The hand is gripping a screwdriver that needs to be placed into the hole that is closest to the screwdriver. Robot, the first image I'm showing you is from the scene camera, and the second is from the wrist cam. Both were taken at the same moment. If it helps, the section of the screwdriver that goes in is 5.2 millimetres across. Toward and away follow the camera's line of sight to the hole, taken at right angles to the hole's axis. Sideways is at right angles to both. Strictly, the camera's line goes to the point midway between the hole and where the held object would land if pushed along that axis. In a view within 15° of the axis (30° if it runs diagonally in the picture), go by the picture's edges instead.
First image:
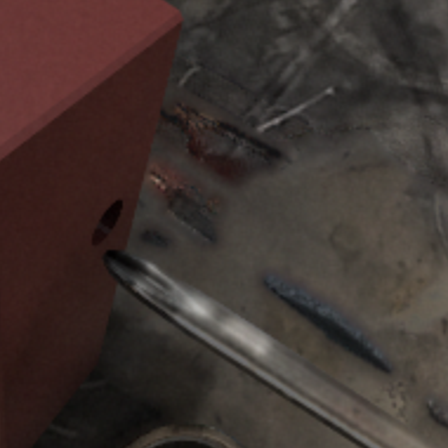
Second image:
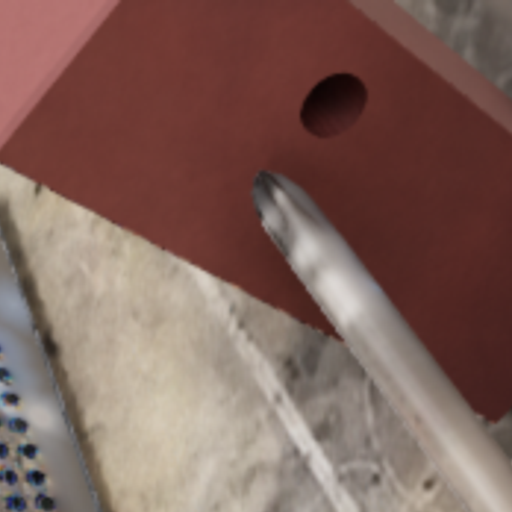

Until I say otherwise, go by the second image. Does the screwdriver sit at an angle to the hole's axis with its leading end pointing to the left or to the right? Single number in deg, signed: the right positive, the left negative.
2

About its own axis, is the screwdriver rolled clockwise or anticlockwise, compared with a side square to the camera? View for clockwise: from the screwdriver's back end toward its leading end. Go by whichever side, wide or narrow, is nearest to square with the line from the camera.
anticlockwise

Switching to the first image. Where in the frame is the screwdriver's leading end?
(103, 254)

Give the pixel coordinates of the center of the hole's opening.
(107, 223)

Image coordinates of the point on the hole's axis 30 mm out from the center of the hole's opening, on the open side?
(300, 343)

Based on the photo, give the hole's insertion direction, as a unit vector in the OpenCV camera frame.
[-0.85, -0.53, -0.06]

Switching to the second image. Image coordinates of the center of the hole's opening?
(333, 105)

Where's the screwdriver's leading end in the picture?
(260, 173)

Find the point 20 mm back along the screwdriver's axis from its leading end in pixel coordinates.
(361, 313)

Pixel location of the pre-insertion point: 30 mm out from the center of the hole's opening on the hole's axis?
(499, 300)

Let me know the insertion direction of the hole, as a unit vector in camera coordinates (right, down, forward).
[-0.54, -0.69, 0.48]

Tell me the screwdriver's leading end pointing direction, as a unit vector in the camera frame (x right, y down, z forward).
[-0.52, -0.72, 0.47]

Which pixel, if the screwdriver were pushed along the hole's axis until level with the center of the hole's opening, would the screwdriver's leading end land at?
(239, 147)

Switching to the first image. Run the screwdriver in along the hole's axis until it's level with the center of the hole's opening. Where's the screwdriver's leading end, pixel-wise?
(72, 235)

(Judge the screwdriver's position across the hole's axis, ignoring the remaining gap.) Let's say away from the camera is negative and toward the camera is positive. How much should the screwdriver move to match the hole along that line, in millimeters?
-9.4 mm

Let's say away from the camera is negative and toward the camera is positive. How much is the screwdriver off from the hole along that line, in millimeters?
+9.4 mm
